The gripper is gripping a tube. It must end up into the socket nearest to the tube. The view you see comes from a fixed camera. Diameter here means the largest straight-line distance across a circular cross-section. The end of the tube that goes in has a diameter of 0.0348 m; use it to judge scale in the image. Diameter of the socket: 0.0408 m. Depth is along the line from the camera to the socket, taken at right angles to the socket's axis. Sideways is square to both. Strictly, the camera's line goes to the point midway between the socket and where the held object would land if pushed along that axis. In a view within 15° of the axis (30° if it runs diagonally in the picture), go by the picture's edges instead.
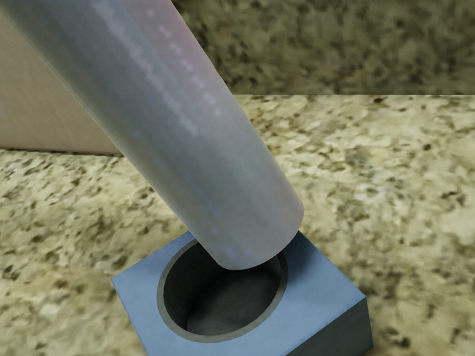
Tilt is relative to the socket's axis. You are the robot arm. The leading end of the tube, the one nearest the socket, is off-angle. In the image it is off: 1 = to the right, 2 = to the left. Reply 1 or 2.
1
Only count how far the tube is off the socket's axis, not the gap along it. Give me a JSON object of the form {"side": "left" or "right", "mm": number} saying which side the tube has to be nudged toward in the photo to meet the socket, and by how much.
{"side": "left", "mm": 18.1}
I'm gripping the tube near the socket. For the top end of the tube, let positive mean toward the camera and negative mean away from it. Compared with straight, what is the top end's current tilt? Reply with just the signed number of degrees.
-14.9
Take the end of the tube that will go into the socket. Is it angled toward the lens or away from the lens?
Toward the lens
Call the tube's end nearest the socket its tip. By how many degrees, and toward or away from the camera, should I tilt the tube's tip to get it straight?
14.9 degrees, away from the camera.
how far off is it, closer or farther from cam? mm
farther, 4.0 mm
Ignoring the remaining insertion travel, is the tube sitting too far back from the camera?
Yes.
